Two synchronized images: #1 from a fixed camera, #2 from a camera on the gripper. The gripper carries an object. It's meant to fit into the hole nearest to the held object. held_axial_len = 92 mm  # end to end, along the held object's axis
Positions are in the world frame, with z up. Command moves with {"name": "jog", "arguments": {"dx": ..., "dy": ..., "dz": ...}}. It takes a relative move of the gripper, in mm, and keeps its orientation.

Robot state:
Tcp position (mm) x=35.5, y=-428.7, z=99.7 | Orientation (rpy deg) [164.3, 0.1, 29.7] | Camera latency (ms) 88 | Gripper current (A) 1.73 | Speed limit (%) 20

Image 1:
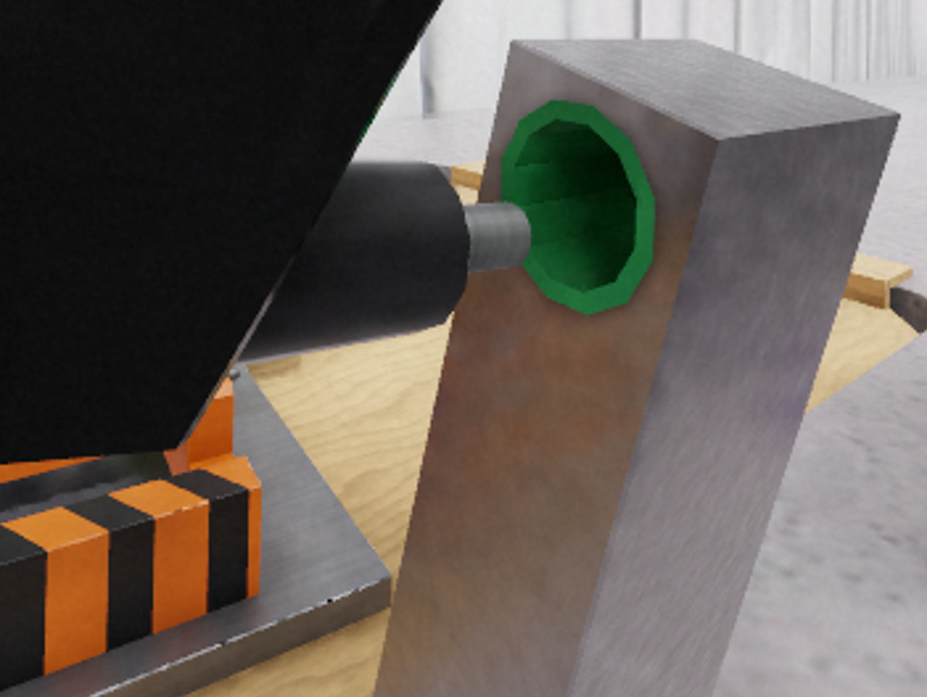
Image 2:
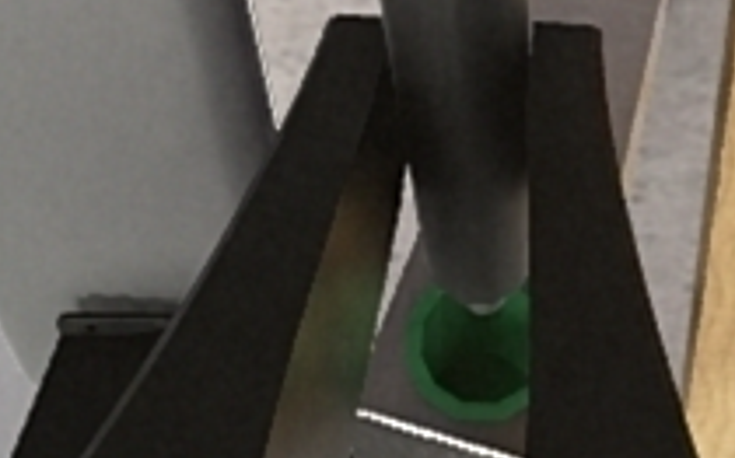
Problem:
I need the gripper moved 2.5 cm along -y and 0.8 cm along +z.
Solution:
{"name": "jog", "arguments": {"dx": 0.0, "dy": -25.0, "dz": 8.0}}
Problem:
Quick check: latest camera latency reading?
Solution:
88 ms
